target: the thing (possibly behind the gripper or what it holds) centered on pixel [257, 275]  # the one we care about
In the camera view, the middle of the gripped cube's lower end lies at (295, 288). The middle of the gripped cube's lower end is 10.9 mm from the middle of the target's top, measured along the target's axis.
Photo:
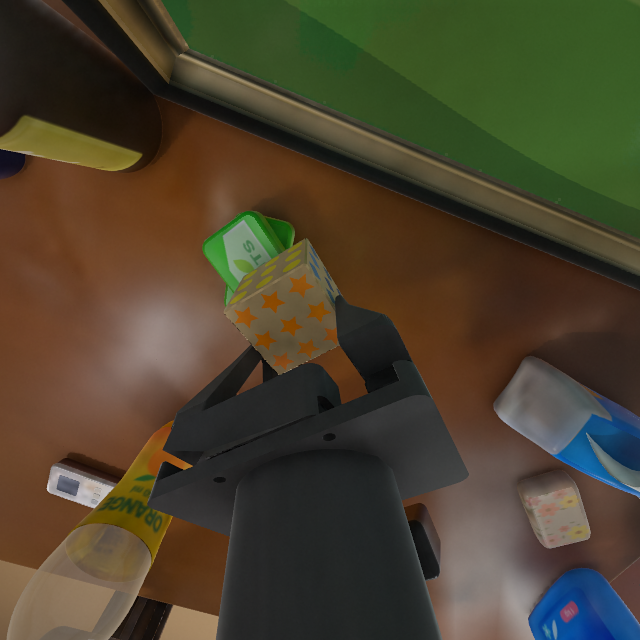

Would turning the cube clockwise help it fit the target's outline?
No.
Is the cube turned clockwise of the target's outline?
Yes.
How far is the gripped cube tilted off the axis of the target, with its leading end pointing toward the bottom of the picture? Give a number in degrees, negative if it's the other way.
-9
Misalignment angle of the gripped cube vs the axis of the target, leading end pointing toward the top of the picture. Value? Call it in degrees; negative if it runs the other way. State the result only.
9
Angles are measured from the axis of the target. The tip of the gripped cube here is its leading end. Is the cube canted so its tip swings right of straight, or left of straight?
Left
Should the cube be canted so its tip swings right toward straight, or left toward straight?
Right
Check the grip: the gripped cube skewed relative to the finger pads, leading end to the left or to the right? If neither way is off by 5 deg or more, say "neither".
neither
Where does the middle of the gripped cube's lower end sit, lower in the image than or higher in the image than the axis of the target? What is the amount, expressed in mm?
7 mm lower
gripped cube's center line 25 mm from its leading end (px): (293, 303)
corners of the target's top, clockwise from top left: (197, 246), (250, 206), (313, 302), (262, 333)
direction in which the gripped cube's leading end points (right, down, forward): [-0.03, -0.50, 0.87]
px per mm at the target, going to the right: 1.3
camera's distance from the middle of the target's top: 22.1 cm
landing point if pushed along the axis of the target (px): (296, 284)
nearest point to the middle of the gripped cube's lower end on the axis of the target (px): (253, 277)
